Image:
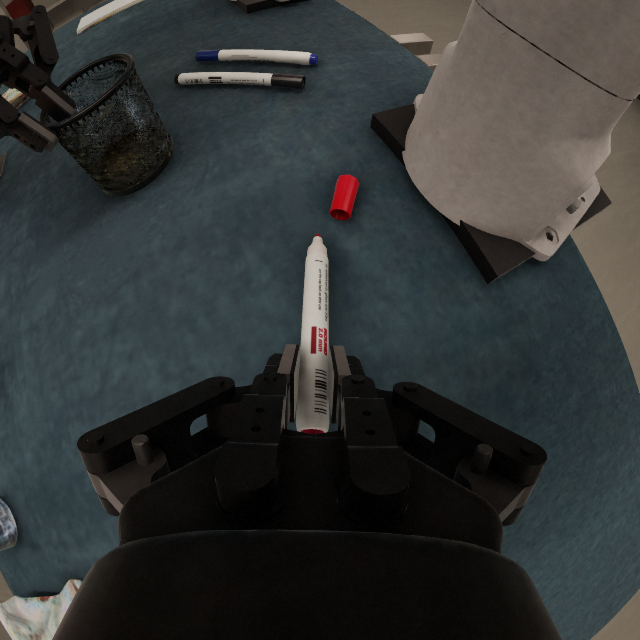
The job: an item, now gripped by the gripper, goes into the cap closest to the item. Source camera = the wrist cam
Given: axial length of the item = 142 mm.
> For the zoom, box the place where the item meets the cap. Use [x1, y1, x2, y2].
[270, 150, 380, 260]
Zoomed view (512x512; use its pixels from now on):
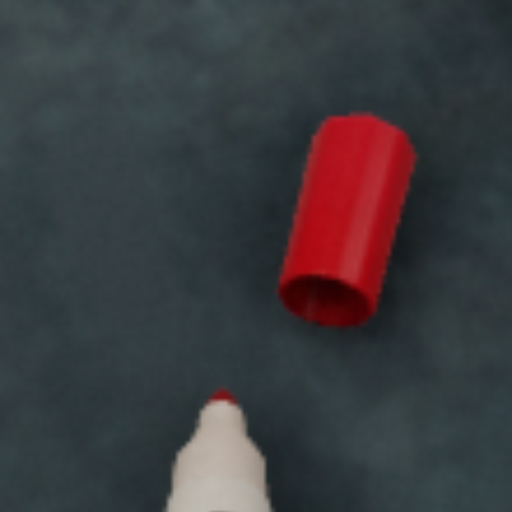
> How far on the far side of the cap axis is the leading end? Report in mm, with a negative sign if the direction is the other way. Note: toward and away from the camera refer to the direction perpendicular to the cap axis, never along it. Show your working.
Leading end at x=222, y=392, cap at x=325, y=301
Gap along the axis ≈ 19.0 mm
Pushed straight in, it lands at x=250, y=289
Its miss has a component of 6.9 px farther from the camera
Scale that way ≈ 3.39 px/mm
Offset = 6.9 / 3.39 = 2.0 mm
=> +2.0
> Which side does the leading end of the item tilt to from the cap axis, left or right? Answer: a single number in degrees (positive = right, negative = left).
-9
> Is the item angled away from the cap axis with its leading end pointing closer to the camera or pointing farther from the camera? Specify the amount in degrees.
23° farther
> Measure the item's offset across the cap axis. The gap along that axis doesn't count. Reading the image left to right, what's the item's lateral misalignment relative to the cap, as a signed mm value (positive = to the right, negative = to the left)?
-11.6 mm
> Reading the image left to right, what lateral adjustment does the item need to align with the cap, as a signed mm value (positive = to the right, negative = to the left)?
+11.6 mm
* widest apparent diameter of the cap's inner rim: 87 px
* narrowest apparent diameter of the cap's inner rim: 45 px
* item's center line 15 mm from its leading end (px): x=220, y=459
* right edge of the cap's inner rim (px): x=367, y=312
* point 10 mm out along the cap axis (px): x=312, y=355
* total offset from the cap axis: 11.8 mm
